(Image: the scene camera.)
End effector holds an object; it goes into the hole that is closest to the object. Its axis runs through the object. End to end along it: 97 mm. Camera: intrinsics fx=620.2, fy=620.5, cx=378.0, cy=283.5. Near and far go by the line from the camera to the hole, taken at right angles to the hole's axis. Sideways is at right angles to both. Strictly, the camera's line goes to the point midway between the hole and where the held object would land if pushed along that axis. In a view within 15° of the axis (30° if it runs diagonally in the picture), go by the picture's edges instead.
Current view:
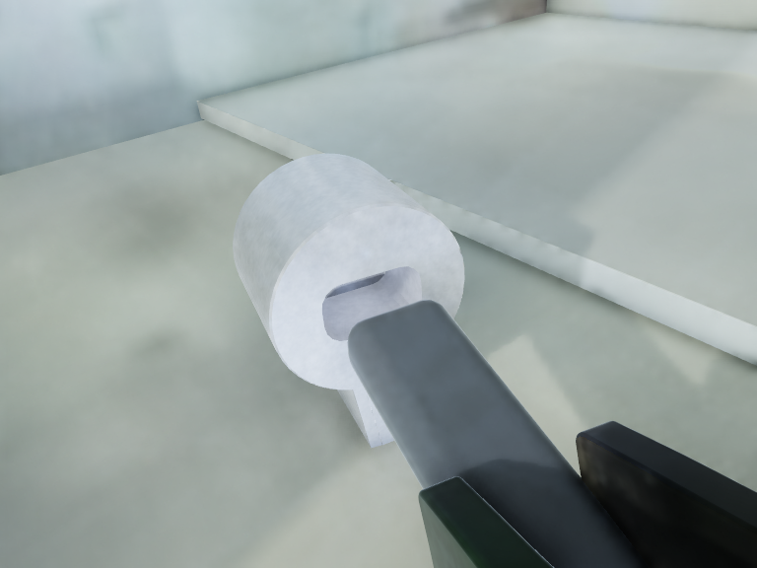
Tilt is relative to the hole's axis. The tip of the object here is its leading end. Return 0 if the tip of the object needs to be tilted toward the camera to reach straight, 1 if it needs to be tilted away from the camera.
1

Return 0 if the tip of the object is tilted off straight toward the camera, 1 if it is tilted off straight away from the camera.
0

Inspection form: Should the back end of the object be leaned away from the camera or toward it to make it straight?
The back end should be leaned 9° toward the camera.

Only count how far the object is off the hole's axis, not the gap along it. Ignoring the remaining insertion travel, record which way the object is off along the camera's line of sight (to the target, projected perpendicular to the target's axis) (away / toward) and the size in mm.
Toward, 1.6 mm

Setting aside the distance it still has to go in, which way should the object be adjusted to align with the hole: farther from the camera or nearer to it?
Farther

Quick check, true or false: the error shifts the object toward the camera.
True
